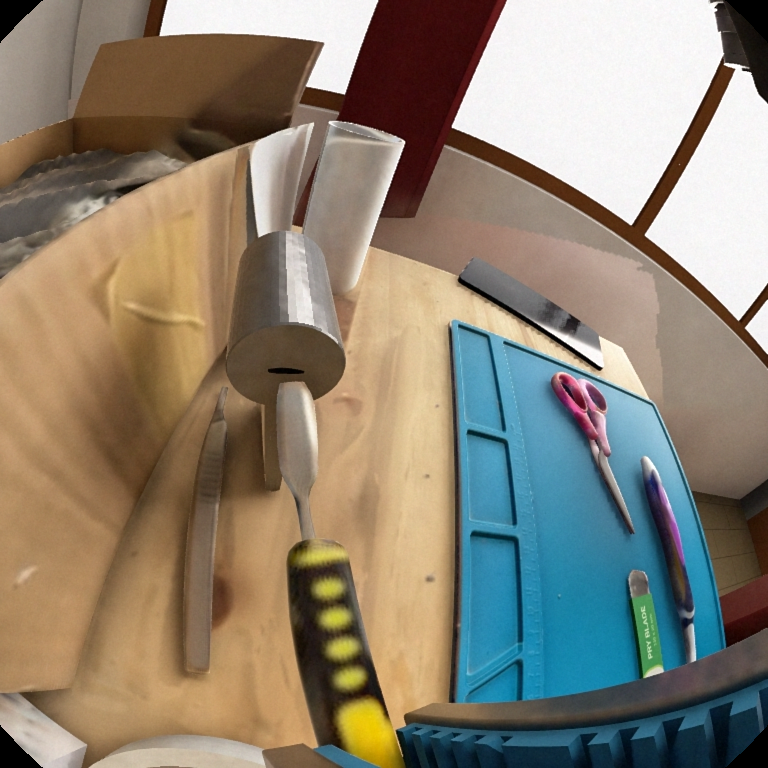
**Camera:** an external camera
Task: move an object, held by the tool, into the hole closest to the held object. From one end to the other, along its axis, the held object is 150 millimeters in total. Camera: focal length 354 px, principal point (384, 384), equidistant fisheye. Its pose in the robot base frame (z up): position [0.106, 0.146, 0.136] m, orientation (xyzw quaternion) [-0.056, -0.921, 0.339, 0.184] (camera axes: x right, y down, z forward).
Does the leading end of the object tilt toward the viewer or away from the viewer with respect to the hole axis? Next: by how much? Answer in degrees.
Away, 3°
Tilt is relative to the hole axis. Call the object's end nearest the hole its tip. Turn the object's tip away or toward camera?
toward
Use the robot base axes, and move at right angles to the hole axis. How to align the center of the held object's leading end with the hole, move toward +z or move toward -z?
-z
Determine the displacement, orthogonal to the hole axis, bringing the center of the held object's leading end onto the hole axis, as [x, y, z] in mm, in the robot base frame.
[0.5, 0.0, -5.1]
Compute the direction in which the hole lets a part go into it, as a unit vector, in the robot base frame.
[0.00, -1.00, 0.00]
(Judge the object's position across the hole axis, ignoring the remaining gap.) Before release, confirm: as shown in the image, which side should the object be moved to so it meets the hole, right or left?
Left
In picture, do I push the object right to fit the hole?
No
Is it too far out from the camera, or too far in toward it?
Too far in toward the camera, 4.9 mm.
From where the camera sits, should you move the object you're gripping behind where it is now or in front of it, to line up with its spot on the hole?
Behind
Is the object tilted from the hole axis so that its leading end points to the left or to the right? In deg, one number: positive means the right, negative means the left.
-1
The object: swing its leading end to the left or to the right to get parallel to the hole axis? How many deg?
Right, 1°
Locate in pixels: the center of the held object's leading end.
(292, 382)
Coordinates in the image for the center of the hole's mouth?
(286, 370)
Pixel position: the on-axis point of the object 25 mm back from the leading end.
(306, 487)
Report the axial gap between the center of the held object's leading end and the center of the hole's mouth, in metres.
0.0080 m
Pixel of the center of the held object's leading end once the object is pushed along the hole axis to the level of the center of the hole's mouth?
(290, 356)
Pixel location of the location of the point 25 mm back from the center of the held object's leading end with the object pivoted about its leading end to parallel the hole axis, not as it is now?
(304, 489)
